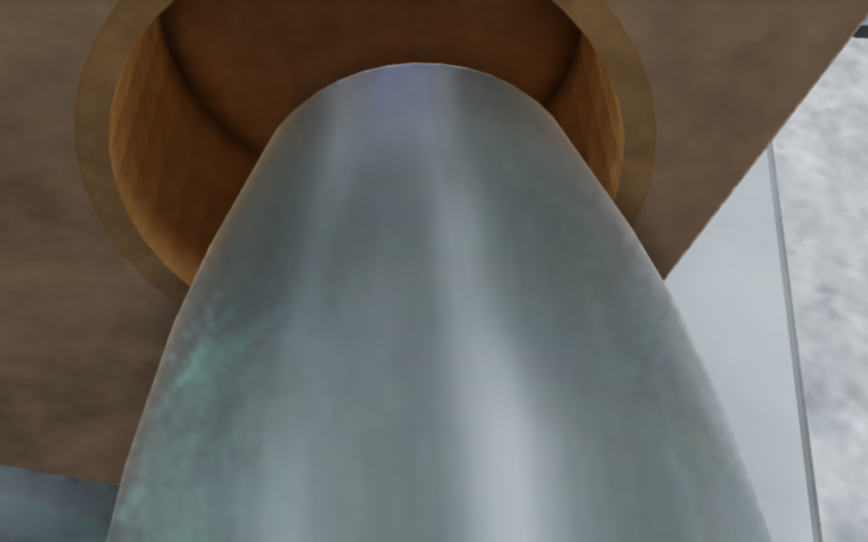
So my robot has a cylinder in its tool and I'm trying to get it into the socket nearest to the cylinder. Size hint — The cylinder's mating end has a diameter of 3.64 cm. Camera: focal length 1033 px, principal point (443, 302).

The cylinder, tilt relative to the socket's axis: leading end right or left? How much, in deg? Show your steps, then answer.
Leading end at (417, 178)
30 mm back along its center line: (434, 507)
If it were straight, that would be at (426, 488)
The difference has a component of 9.1 px right
At about 16.1 px/mm, that's 9.1 / 16.1 = 0.6 mm
Its back end leans asin(0.6 / 30) = 1° that way, so its leading end points left
Final answer: Left, 1 degree
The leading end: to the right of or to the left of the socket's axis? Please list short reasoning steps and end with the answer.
Leading end at (417, 178), socket at (370, 176)
Gap along the axis ≈ 1.1 mm
Pushed straight in, it lands at (417, 169)
Its miss has a component of 46.9 px right
Scale that way ≈ 12.15 px/mm
Offset = 46.9 / 12.15 = 3.9 mm
Final answer: Right
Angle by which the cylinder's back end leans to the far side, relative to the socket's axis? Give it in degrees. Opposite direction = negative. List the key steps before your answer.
If it were straight, the cylinder would be seen about 39° from end-on
It's seen about 43° from end-on
Its back end leans 43 - 39 = 4° to the far side, so its leading end points to the near side
Final answer: 4
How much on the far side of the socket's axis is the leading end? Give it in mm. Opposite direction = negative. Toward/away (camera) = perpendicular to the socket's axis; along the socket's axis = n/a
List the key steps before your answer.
Leading end at (417, 178), socket at (370, 176)
Gap along the axis ≈ 1.1 mm
Pushed straight in, it lands at (417, 169)
Its miss has a component of 6.5 px to the near side
Scale that way ≈ 9.54 px/mm
Offset = 6.5 / 9.54 = 0.7 mm
Final answer: -0.7
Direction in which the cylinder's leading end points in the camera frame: [-0.05, -0.77, 0.64]
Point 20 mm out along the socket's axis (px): (366, 359)
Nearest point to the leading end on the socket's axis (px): (370, 184)
